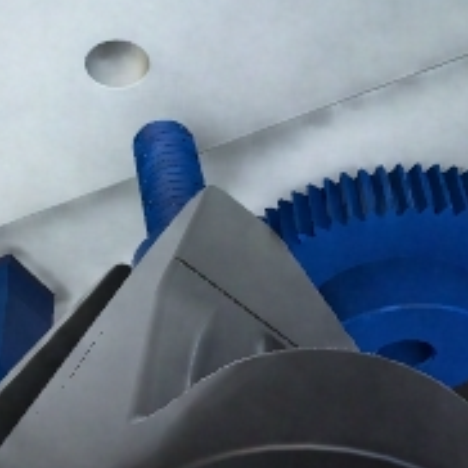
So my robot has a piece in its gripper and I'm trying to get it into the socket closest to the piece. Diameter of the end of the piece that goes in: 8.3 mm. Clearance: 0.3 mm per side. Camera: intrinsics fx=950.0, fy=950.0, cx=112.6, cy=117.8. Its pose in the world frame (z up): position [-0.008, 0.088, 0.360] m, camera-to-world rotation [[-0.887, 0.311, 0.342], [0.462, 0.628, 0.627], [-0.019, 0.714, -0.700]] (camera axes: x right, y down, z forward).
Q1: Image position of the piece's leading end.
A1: (163, 143)

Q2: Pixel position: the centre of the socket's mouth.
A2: (117, 65)

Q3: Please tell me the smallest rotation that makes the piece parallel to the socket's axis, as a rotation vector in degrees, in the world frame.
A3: [-2, 8, 0]

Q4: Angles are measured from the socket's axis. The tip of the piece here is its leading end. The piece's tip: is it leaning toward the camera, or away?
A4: away

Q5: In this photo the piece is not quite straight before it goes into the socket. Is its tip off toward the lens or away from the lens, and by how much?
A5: Away from the lens, 6°

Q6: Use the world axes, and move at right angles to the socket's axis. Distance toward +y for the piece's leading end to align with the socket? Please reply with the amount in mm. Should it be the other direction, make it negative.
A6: -5

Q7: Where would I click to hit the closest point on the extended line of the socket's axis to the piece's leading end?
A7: (115, 133)

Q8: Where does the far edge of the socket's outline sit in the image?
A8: (117, 88)

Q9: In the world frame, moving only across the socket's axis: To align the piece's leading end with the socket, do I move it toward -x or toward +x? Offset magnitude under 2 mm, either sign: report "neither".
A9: +x

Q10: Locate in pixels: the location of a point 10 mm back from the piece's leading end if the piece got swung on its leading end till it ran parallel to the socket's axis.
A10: (164, 201)

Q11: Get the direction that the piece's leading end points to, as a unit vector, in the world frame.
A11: [0.14, 0.04, -0.99]

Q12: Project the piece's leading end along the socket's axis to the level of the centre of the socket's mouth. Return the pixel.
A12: (161, 75)

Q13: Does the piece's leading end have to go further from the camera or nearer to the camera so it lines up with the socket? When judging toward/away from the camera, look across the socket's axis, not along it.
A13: nearer

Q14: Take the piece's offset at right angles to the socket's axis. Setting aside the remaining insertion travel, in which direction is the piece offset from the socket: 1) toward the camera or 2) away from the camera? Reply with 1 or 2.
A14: 2

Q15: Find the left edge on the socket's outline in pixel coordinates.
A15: (85, 65)

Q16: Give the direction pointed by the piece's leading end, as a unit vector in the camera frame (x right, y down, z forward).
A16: [-0.09, -0.64, 0.76]

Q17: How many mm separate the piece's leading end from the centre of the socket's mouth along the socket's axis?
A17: 13 mm

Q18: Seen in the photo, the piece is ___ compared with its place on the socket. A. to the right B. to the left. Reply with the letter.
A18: A
